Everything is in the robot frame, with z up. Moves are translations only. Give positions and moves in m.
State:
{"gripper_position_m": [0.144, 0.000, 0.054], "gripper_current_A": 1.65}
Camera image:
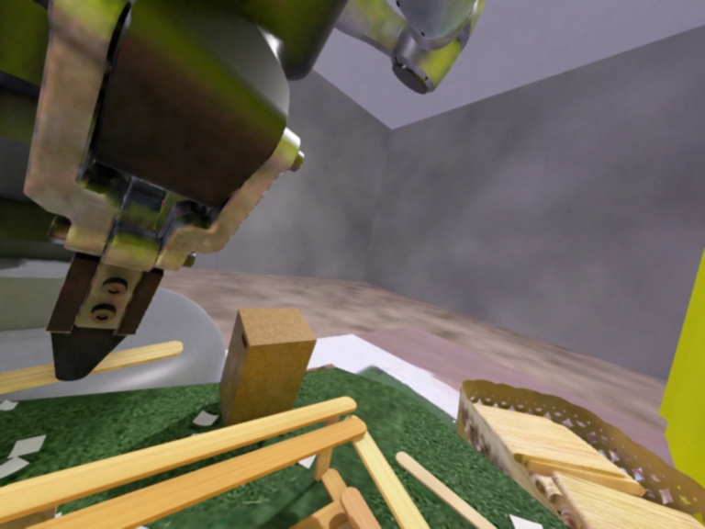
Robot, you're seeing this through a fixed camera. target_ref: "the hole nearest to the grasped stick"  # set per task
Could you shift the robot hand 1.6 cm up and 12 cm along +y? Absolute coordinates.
[0.144, 0.120, 0.070]
